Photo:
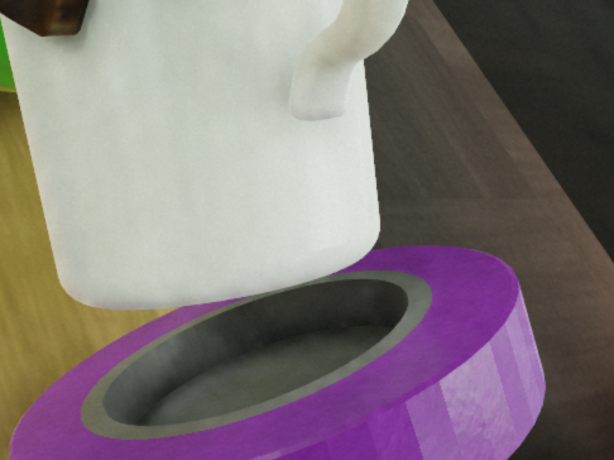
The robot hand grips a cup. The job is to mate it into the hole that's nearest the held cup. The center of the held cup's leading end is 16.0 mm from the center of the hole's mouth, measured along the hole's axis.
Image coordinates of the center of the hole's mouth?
(252, 344)
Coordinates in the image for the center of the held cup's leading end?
(224, 276)
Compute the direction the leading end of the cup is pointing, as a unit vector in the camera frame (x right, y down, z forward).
[0.16, 0.97, 0.19]
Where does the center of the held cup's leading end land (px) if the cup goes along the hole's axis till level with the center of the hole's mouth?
(249, 345)
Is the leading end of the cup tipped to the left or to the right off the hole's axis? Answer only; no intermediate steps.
Left
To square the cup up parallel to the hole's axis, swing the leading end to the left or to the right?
Right
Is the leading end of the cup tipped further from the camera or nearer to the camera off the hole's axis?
Nearer
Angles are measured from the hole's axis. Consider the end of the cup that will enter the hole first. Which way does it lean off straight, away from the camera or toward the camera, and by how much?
Toward the camera, 4°
